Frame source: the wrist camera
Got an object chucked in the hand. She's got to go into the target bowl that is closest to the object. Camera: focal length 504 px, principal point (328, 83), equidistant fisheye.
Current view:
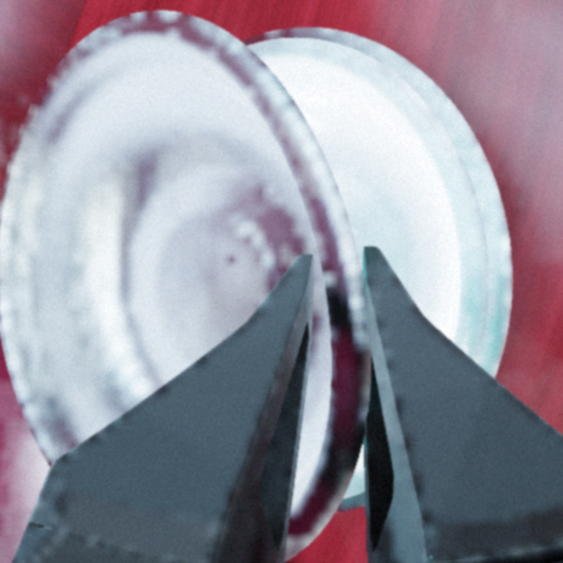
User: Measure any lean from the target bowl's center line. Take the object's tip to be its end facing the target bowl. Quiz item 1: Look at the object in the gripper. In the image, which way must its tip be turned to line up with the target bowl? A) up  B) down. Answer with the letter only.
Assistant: B
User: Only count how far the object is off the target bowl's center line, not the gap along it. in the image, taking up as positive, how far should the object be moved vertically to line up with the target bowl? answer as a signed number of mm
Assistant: +8 mm
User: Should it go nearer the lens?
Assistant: Yes
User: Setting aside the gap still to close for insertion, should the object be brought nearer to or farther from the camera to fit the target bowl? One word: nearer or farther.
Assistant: nearer
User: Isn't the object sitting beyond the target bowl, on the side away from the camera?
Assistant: Yes
